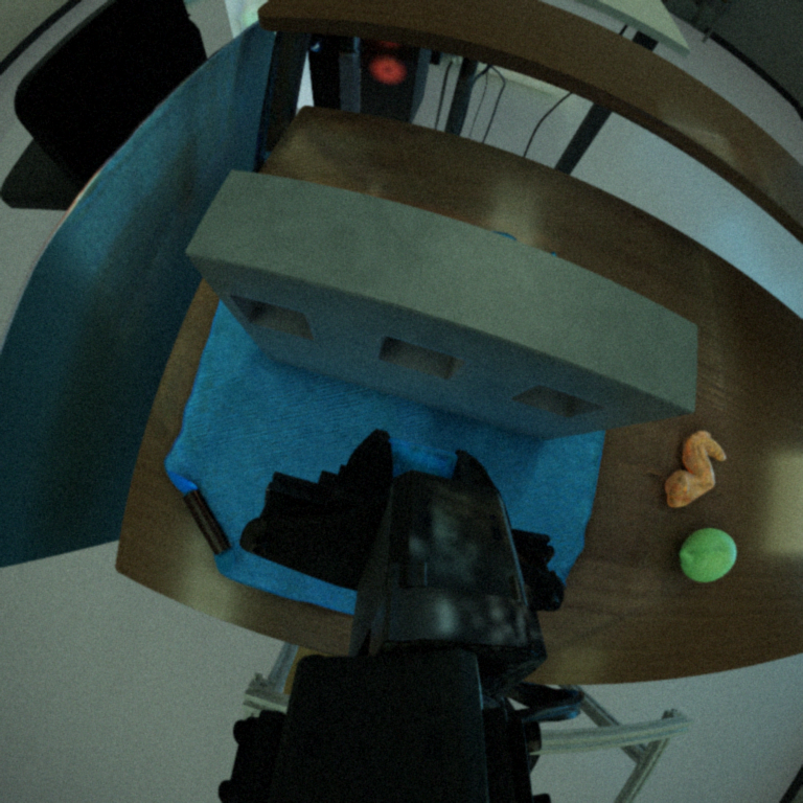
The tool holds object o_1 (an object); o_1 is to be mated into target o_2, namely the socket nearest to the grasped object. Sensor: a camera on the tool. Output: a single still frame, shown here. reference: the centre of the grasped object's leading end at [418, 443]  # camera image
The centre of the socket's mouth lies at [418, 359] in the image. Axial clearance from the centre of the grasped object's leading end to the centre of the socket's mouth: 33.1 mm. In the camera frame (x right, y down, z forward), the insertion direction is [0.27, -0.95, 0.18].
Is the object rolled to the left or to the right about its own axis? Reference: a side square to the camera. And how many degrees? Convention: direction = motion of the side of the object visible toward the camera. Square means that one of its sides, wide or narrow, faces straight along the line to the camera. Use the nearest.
Right, 10°

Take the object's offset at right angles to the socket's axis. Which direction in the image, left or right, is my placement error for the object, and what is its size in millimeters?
Right, 9.2 mm

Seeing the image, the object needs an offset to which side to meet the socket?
The left

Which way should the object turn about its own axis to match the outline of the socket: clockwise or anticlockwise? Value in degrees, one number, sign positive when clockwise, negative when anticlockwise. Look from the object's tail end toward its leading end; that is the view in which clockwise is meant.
-3

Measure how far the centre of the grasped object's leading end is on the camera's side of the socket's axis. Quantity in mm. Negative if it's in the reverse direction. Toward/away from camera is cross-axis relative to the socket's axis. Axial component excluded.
-5.7

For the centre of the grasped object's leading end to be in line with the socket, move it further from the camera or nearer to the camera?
Nearer

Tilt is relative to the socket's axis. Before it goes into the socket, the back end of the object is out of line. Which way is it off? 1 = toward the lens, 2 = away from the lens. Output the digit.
2

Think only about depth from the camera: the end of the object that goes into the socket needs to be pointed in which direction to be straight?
Away from the camera
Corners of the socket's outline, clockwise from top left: [382, 335], [467, 360], [447, 380], [378, 359]
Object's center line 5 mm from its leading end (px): [415, 455]
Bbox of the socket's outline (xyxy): [378, 335, 467, 380]
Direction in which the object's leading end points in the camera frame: [0.26, -0.96, 0.08]
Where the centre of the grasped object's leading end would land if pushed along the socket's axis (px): [438, 369]
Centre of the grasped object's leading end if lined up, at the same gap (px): [397, 436]
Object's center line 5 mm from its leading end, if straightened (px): [415, 455]
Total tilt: 6°
